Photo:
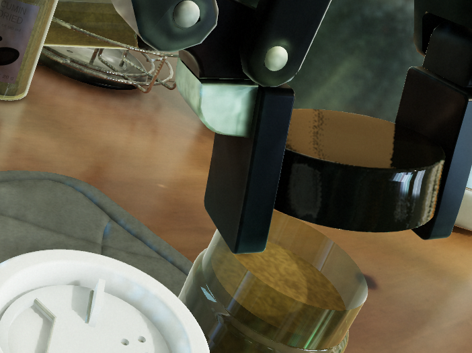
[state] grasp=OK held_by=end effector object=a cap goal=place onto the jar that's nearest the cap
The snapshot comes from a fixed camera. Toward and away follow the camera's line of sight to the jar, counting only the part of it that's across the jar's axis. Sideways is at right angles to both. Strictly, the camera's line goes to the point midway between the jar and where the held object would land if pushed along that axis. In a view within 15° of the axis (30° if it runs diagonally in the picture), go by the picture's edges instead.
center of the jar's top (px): [279, 281]
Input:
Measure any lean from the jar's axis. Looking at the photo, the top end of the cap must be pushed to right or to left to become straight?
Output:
right
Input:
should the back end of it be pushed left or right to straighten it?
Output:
right
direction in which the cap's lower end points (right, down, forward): [-0.10, 0.97, 0.24]
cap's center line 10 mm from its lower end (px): [343, 149]
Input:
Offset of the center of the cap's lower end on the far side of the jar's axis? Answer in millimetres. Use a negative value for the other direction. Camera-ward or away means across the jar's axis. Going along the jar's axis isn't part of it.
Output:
-2.5
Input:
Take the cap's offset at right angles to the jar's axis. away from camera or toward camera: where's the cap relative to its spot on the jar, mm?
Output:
toward camera, 2.5 mm
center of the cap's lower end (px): [337, 189]
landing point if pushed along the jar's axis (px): [284, 290]
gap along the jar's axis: 30.0 mm
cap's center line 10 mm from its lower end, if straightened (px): [356, 153]
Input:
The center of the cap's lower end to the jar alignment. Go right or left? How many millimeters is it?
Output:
2.1 mm left
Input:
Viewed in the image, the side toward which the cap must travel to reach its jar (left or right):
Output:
Left
